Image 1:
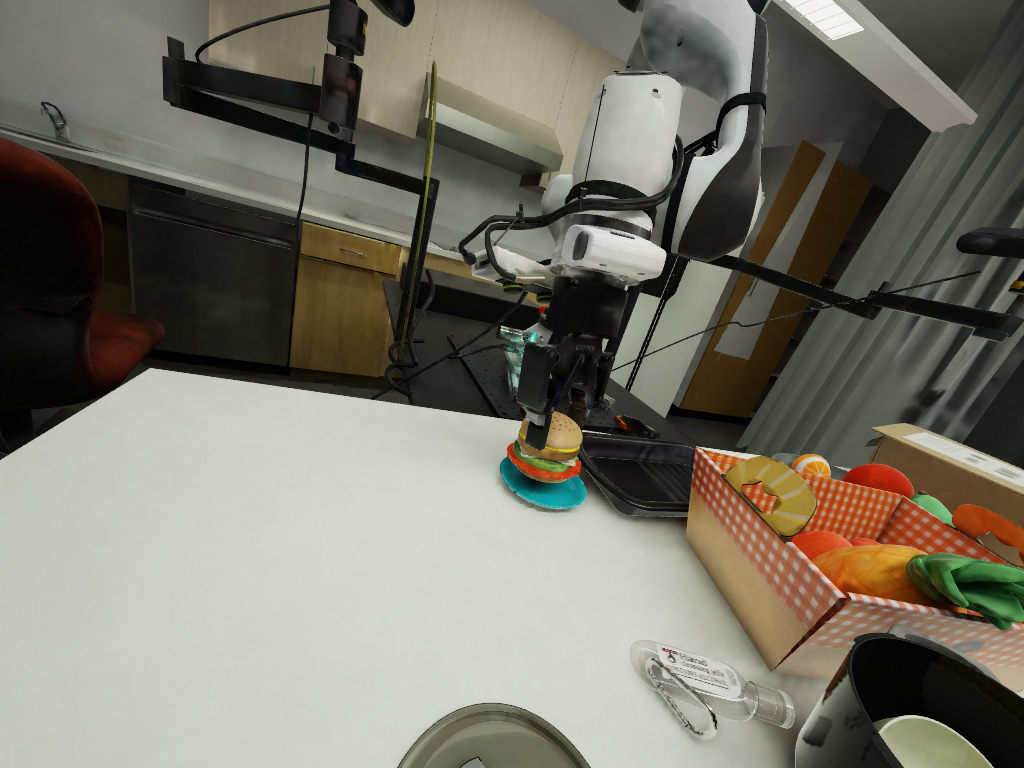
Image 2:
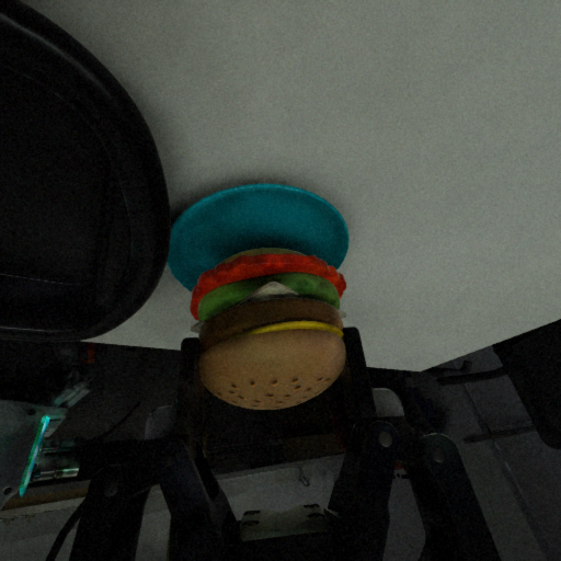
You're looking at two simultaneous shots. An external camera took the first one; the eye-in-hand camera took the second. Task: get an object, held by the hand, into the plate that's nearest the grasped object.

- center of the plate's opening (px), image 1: (543, 477)
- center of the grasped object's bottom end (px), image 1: (541, 468)
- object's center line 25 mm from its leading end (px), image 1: (547, 448)
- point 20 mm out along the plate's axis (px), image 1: (548, 462)
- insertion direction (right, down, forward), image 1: [-0.27, 0.91, 0.33]
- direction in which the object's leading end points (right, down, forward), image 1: [-0.22, 0.94, 0.27]
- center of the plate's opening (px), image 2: (260, 261)
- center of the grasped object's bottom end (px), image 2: (261, 279)
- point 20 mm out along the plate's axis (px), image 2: (264, 290)
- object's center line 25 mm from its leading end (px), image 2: (266, 321)
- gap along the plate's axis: 0.8 cm
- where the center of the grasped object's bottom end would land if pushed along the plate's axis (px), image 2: (259, 268)
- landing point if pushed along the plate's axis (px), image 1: (539, 474)
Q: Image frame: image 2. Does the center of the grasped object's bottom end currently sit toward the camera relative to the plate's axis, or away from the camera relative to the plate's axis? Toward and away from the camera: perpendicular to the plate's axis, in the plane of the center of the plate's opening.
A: away
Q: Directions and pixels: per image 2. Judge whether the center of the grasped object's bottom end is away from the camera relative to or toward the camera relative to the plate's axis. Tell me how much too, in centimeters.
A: away, 0.6 cm
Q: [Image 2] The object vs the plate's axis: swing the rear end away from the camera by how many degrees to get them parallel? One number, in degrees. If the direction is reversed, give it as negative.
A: -5
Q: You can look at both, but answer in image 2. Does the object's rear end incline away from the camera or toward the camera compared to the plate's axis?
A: away
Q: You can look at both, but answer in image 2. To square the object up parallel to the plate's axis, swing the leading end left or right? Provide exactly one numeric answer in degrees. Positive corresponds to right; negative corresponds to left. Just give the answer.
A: -1
